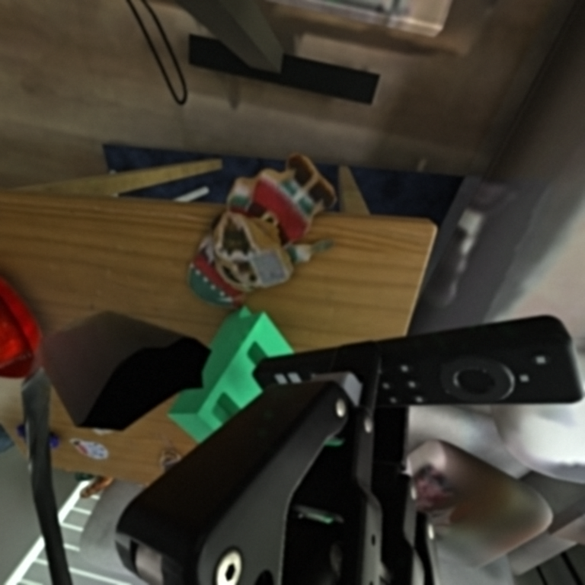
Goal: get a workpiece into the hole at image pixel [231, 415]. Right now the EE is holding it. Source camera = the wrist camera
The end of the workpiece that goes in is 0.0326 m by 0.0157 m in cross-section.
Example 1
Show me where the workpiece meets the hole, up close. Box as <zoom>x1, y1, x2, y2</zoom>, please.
<zoom>180, 280, 480, 580</zoom>
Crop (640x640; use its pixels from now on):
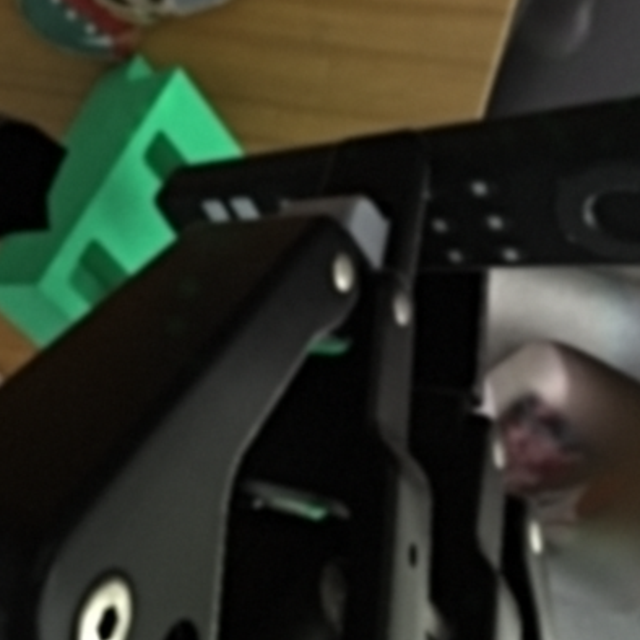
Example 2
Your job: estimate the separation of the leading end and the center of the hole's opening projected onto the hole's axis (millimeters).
26.6
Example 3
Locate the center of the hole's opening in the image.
(111, 289)
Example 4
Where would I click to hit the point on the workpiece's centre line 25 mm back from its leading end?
(246, 213)
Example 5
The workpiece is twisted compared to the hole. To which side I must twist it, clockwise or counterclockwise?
Counterclockwise
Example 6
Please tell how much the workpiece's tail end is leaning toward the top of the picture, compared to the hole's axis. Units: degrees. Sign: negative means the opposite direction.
-1
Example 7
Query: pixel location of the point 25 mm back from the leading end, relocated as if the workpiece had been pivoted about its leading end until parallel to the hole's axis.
(246, 213)
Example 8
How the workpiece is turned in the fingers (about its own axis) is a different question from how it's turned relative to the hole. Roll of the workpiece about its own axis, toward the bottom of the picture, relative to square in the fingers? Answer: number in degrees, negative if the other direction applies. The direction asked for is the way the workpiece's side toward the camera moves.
-6
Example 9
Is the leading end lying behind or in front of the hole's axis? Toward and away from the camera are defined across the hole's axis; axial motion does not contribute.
Behind
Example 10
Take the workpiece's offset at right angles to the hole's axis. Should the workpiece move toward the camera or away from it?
toward
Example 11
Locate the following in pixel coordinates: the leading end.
(183, 219)
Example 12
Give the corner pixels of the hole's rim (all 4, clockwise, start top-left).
(92, 234), (152, 297), (129, 344), (64, 281)
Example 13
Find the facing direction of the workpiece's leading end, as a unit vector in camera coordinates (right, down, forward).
[-0.78, 0.25, 0.57]
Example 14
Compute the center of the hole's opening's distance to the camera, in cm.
21.1 cm
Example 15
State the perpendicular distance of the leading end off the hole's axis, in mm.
20.6
